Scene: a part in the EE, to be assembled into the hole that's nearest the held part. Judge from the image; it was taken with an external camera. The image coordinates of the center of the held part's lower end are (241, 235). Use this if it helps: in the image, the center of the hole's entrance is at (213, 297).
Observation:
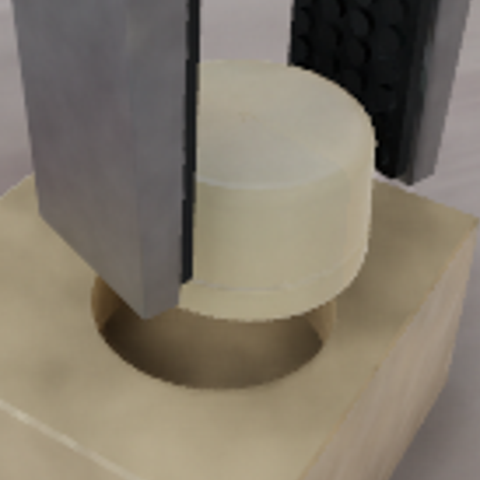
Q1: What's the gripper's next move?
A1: Shift the part 2.9 mm to the left and 0.9 mm away from the viewer. Then push it straight in.
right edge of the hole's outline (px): (335, 306)
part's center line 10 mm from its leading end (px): (245, 168)
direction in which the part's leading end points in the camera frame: [-0.03, 0.86, 0.51]
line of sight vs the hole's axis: 48°
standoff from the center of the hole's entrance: 11.0 mm
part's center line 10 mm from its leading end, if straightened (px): (245, 168)
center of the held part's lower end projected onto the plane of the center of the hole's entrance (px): (236, 304)
